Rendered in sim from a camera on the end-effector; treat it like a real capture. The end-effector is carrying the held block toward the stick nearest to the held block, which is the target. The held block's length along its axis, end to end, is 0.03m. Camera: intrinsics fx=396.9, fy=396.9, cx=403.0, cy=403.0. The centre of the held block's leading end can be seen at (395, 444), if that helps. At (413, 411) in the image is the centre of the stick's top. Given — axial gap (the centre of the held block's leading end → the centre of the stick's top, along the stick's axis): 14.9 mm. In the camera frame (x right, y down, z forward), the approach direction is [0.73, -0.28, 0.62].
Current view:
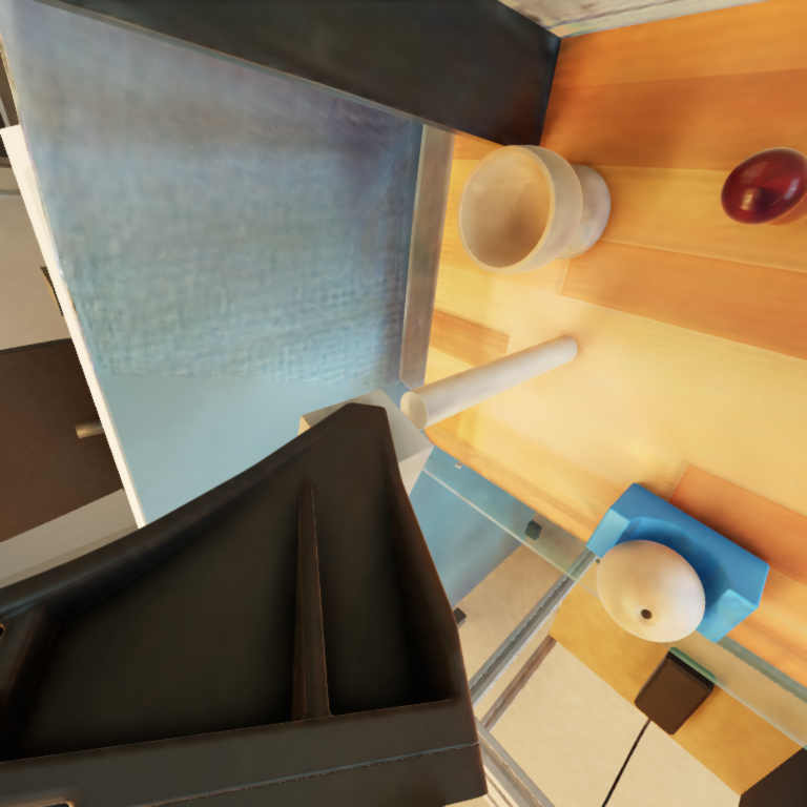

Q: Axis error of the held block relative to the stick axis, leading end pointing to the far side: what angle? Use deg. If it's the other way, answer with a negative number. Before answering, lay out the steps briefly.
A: If it were straight, the held block would be seen about 55° from end-on
It's seen about 55° from end-on
Its tail end leans 55 - 55 = 0°
=> 0
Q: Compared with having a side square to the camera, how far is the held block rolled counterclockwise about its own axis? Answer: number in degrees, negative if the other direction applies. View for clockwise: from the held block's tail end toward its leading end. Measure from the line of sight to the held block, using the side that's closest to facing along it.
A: 28
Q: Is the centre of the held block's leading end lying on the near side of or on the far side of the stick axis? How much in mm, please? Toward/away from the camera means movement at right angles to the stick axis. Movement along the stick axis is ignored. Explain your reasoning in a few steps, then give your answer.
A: Leading end at (395, 444), stick at (413, 411)
Gap along the axis ≈ 14.9 mm
Pushed straight on, it lands at (425, 429)
Its miss has a component of 3.4 px to the near side
Scale that way ≈ 1.73 px/mm
Offset = 3.4 / 1.73 = 2.0 mm
=> near side, 2.0 mm
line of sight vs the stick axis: 51 degrees
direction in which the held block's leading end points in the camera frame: [0.74, -0.28, 0.62]
